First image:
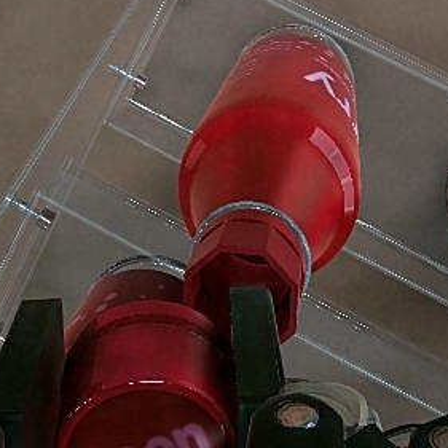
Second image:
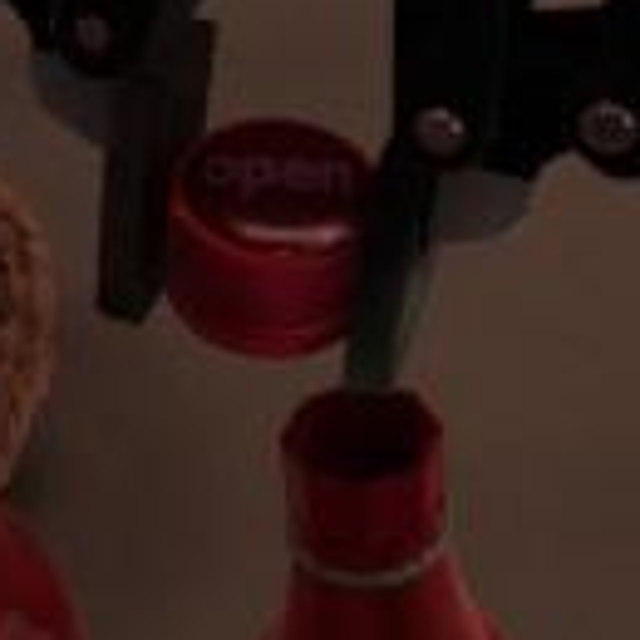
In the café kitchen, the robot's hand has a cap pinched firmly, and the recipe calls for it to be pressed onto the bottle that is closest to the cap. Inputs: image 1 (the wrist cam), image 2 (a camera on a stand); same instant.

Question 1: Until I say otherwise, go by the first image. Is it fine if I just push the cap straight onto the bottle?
Not yet. Tilt the cap's tail end 13° left and 5° towards the camera, pivoting on its leading end. Move the cap 11 mm right and 4 mm towards the camera. Then slide it straight on.
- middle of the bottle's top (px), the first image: [239, 302]
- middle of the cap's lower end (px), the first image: [150, 378]
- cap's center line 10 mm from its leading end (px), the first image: [148, 423]
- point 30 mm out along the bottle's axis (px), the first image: [217, 391]
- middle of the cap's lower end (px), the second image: [270, 276]
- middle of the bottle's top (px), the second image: [361, 432]
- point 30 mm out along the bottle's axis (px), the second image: [352, 264]
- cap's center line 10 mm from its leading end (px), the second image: [274, 224]
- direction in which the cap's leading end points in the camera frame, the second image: [-0.25, 0.67, 0.70]
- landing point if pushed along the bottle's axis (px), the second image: [284, 423]
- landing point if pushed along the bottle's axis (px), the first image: [180, 302]
